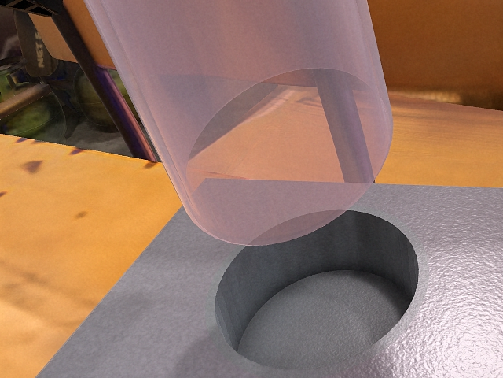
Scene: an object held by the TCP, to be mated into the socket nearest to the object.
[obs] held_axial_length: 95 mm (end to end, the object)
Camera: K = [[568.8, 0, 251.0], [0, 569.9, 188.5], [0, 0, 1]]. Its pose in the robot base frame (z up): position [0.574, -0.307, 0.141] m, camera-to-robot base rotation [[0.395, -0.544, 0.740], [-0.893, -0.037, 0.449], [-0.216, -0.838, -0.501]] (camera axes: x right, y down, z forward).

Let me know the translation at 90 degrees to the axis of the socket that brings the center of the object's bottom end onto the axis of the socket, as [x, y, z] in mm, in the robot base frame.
[-2.2, -2.2, 0.0]
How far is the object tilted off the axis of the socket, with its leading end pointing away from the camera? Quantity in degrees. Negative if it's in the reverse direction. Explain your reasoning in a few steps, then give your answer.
If it were straight, the object would be seen about 63° from end-on
It's seen about 47° from end-on
Its top leans 63 - 47 = 16° toward the camera, so its leading end points away from the camera
Answer: 16
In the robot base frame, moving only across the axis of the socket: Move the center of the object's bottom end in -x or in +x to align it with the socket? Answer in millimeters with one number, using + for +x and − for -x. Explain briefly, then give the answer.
Move right ≈ 1.0 mm, along [0.44, -0.90, 0.00]
Move away from the camera ≈ -2.9 mm, along [0.90, 0.44, 0.00]
x: 1.0 × 0.44 + -2.9 × 0.9 = -2.2 mm
Answer: -2.2
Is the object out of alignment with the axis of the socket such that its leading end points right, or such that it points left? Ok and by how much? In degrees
4° right
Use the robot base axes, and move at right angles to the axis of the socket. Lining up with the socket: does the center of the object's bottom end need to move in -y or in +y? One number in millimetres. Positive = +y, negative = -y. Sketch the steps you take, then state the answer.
Move right ≈ 1.0 mm, along [0.44, -0.90, 0.00]
Move away from the camera ≈ -2.9 mm, along [0.90, 0.44, 0.00]
y: 1.0 × -0.9 + -2.9 × 0.44 = -2.2 mm
Answer: -2.2
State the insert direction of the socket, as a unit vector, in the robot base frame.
[0.00, 0.00, -1.00]
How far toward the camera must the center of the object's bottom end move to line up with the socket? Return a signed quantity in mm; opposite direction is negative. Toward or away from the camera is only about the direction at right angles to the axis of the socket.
2.9
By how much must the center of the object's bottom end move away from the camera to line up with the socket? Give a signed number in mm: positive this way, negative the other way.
-2.9
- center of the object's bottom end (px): (283, 146)
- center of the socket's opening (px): (314, 276)
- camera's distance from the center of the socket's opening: 17.3 cm
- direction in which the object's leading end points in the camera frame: [0.27, 0.65, 0.71]
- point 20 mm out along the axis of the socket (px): (303, 222)
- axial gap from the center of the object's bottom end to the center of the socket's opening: 43.1 mm
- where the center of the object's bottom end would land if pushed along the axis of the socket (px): (310, 271)
